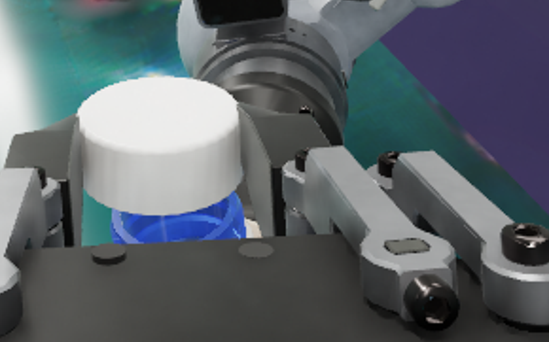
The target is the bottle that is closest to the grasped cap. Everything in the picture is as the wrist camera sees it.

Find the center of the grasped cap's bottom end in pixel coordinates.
(161,171)
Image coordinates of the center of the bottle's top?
(173,206)
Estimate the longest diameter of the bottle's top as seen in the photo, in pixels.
127 px
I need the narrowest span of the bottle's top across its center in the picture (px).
87 px
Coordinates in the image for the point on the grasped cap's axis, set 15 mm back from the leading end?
(157,110)
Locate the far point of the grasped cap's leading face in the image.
(151,132)
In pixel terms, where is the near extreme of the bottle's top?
(183,252)
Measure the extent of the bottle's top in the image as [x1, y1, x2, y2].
[111, 164, 237, 252]
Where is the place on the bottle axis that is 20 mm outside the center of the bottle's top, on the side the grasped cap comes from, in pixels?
(159,138)
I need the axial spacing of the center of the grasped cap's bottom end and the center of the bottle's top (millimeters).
15.8 mm
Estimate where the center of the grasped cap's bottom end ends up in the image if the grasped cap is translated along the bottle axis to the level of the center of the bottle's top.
(172,224)
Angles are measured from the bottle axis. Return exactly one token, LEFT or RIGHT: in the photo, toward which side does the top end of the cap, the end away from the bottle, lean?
RIGHT
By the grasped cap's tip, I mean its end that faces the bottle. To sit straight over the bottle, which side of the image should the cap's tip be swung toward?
Right
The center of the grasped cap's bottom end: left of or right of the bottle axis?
Left
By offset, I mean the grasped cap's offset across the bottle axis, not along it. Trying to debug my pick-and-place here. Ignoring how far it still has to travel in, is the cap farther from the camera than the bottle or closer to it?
Closer
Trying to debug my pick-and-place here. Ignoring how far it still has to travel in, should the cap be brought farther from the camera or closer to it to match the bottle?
Farther
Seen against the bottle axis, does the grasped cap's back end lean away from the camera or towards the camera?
Away
